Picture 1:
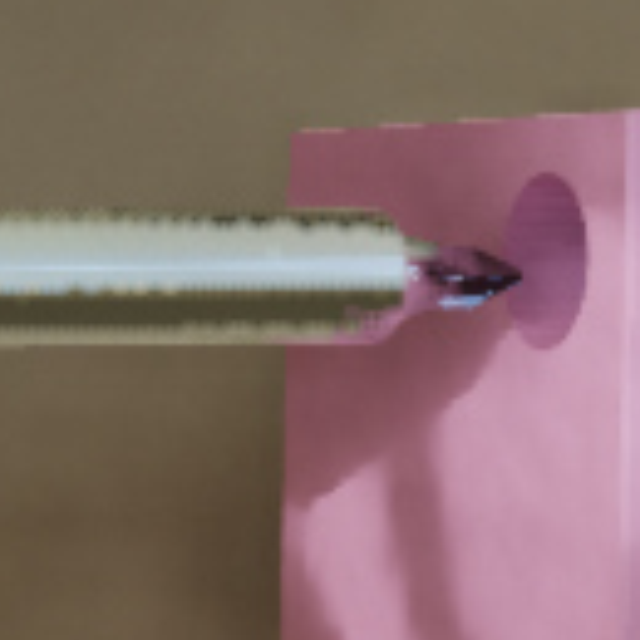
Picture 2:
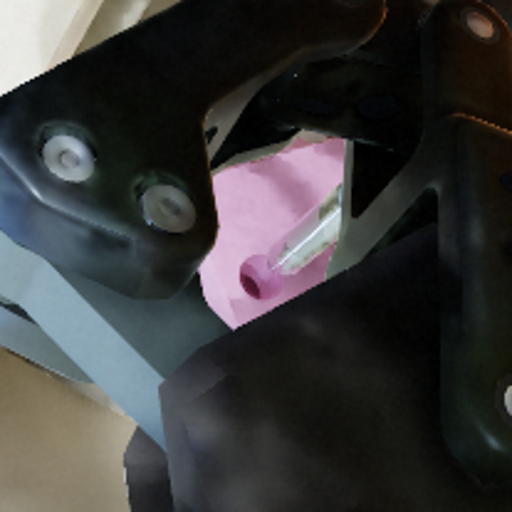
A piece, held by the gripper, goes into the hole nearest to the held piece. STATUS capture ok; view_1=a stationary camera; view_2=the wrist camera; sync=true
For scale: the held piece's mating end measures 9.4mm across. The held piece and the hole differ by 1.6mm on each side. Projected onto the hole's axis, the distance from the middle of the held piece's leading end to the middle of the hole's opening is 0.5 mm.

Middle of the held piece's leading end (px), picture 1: (519, 275)
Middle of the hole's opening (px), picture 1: (545, 261)
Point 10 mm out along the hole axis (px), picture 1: (419, 258)
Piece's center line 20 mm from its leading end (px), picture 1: (266, 275)
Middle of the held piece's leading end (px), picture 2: (270, 270)
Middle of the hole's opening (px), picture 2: (261, 277)
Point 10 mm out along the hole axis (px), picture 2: (275, 267)
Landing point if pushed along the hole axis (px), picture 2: (269, 270)
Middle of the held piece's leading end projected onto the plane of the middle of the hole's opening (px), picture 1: (525, 275)
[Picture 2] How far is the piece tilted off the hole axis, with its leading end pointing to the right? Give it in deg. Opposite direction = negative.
+1.2
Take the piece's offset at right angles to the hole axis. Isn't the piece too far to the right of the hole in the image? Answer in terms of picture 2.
Yes
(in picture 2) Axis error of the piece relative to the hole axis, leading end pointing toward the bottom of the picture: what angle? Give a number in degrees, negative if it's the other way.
+1.0
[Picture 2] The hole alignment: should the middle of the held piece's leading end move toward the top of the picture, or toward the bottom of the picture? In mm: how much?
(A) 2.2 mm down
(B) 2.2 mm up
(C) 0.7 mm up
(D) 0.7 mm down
A
